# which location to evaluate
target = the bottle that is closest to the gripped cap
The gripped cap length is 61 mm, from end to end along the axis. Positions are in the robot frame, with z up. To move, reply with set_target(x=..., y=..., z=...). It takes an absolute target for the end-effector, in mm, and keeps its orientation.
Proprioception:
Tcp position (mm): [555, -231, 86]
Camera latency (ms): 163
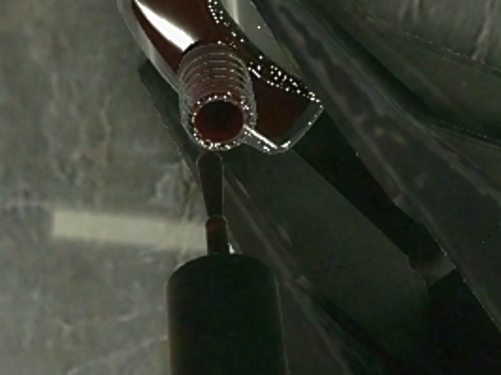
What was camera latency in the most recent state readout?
163 ms
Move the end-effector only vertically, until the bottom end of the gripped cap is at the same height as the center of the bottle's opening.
set_target(x=555, y=-231, z=77)
